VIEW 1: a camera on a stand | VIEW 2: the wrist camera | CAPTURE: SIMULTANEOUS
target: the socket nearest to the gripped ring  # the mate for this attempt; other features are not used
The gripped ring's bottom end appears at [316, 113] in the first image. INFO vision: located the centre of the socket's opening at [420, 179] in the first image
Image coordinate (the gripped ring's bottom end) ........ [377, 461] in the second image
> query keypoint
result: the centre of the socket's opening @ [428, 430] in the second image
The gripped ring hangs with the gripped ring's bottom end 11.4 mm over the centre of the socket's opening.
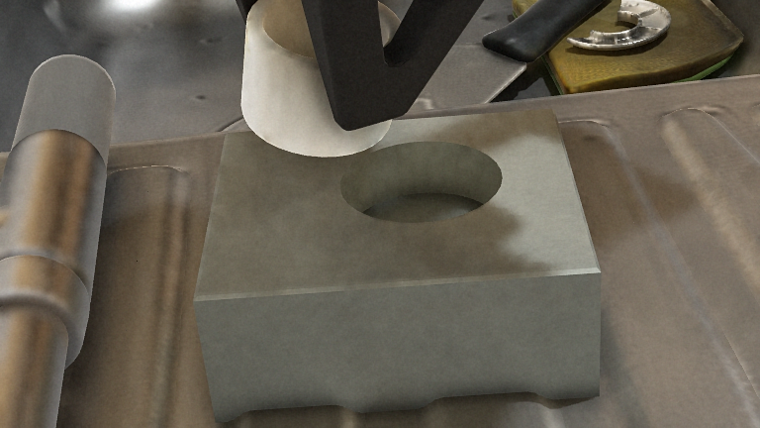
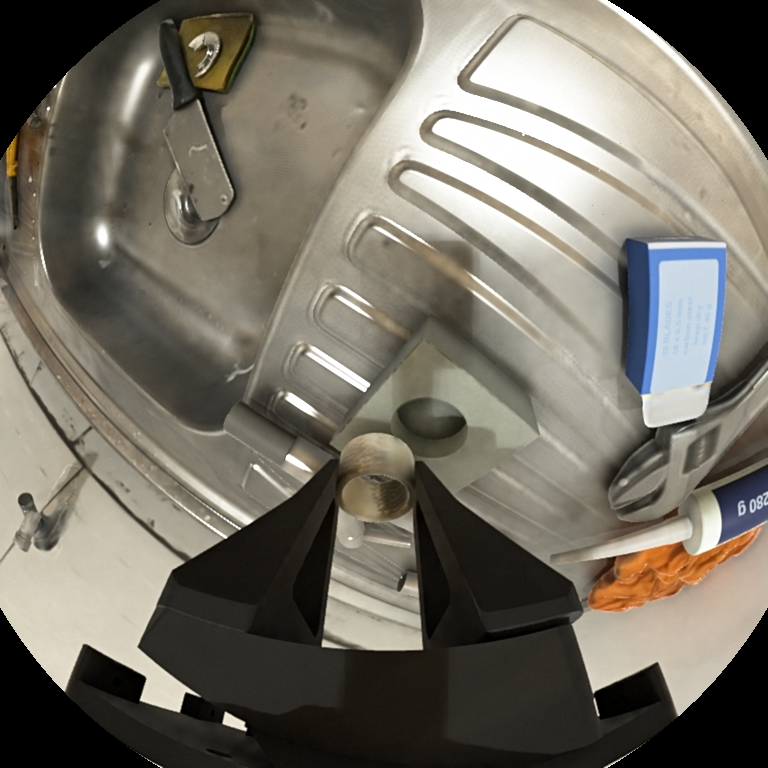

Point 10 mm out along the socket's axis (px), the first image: [417, 134]
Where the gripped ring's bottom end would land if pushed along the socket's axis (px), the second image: [383, 442]

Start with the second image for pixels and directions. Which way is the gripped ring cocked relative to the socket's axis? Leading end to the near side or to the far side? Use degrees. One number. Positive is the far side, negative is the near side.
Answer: 7

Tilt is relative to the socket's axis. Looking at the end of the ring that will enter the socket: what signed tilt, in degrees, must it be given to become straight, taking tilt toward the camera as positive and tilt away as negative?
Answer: 7°

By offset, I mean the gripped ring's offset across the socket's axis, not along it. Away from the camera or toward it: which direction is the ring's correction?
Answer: Toward the camera.
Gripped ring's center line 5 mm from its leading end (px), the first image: [318, 92]
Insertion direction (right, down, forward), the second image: [0.24, -0.51, 0.82]
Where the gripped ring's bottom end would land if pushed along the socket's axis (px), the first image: [322, 164]
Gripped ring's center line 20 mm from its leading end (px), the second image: [375, 498]

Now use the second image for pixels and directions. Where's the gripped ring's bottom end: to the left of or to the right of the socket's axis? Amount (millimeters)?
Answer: Left, 17 mm
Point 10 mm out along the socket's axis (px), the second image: [425, 446]

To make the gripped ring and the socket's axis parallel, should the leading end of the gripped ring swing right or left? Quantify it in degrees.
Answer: Right, 12°

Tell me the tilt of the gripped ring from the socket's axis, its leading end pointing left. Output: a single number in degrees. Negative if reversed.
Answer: 12
